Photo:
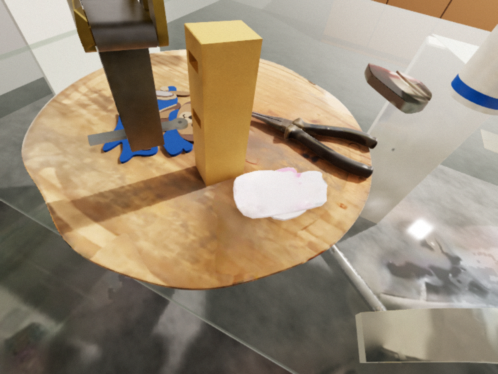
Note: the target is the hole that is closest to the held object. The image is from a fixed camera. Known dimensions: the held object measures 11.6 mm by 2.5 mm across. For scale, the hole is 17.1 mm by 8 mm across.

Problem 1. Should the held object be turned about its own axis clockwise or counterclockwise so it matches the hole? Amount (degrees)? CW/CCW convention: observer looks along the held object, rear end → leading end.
Unclear from this view: probably between 17° clockwise and 12° counterclockwise. A closer look or another angle would help.
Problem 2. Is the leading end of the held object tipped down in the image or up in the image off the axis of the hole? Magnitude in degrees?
down, 1°
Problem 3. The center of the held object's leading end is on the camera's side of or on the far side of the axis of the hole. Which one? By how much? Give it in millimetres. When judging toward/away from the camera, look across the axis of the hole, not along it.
Unclear from this view: probably between 7 mm to the camera's side and 6 mm to the far side. A closer look or another angle would help.
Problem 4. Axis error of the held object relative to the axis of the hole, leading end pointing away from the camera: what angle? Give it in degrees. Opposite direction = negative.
1
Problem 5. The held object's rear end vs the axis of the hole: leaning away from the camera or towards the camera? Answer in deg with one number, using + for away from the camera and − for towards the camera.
-1
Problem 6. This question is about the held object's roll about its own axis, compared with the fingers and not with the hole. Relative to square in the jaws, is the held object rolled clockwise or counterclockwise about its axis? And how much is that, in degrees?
Unclear from this view: somewhere between 2° clockwise and 28° counterclockwise. A closer look or another angle would help.
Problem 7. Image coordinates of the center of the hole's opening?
(196, 118)
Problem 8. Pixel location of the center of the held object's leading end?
(187, 122)
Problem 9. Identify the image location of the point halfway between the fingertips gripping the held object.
(141, 129)
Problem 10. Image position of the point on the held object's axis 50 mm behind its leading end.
(115, 135)
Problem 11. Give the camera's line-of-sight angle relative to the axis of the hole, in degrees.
76°
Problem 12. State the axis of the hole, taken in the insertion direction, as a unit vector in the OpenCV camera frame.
[0.88, -0.30, 0.37]
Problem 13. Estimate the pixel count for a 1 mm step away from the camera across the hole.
0.3
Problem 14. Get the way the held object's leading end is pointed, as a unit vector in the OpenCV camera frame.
[0.88, -0.28, 0.39]
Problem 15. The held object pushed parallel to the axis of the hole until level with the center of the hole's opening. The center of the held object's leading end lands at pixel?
(196, 120)
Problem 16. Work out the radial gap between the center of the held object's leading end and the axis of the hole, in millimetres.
2 mm
